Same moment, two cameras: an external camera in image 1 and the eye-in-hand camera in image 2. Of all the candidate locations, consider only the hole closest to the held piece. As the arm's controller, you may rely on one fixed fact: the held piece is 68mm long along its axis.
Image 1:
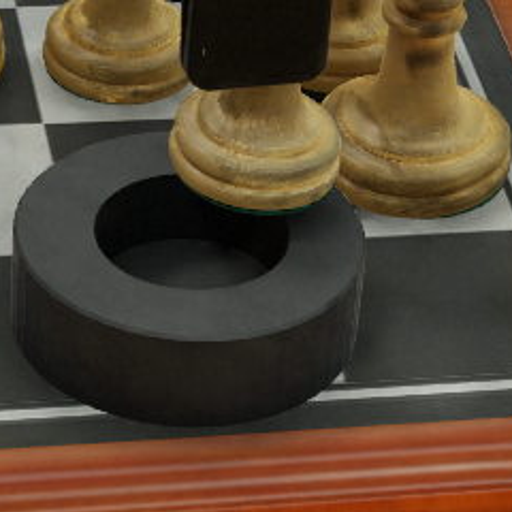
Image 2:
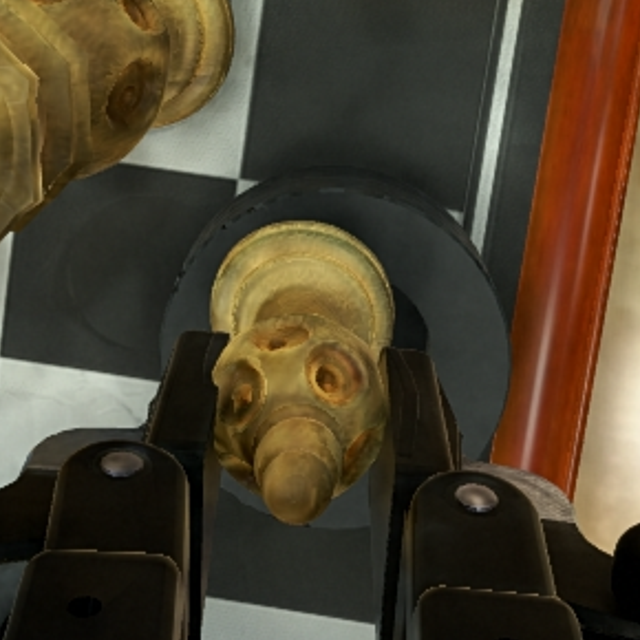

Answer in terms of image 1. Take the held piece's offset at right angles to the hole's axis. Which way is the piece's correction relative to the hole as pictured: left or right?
Left
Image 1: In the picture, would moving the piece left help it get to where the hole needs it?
Yes
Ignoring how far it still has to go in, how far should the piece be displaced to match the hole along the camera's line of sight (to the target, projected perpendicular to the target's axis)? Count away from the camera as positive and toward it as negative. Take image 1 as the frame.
-9.0 mm
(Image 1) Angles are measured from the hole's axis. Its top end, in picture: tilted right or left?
right
